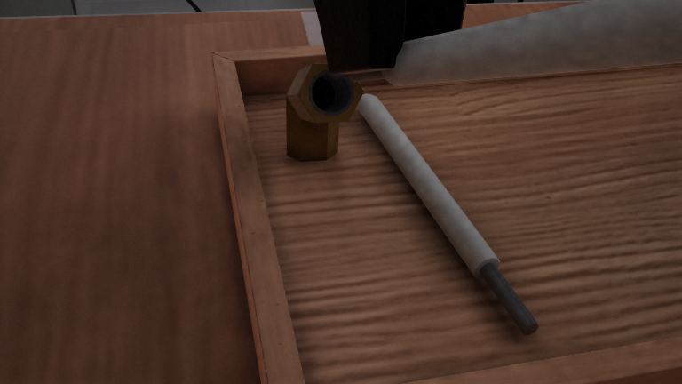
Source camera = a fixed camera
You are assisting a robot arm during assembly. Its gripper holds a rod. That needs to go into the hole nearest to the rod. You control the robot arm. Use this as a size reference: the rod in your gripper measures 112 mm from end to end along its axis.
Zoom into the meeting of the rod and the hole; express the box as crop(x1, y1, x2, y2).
crop(290, 0, 420, 130)
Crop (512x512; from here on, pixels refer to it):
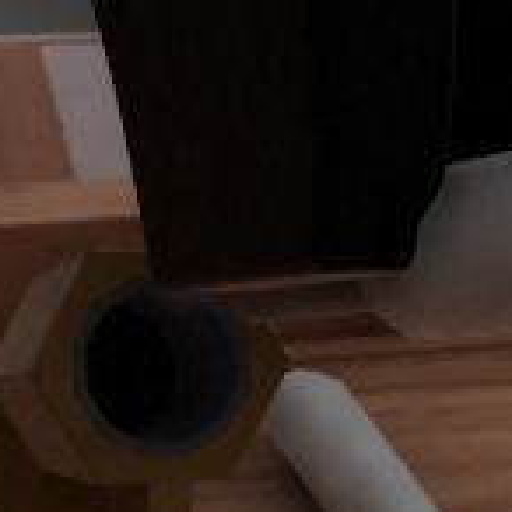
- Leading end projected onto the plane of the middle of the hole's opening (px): [199, 296]
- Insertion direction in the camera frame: [-0.15, -0.13, 0.98]
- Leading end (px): [257, 282]
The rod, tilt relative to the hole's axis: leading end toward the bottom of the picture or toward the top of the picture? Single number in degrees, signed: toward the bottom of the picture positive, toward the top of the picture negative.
+1
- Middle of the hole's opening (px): [162, 366]
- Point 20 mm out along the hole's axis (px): [210, 362]
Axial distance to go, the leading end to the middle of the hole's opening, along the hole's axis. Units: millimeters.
Hard to tell from nearly end-on: probably 8 to 27 mm. A look from the side would settle it.
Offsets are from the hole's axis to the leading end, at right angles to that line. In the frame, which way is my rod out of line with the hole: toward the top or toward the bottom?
top
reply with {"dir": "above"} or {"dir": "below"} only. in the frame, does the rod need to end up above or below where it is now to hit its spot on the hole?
{"dir": "below"}
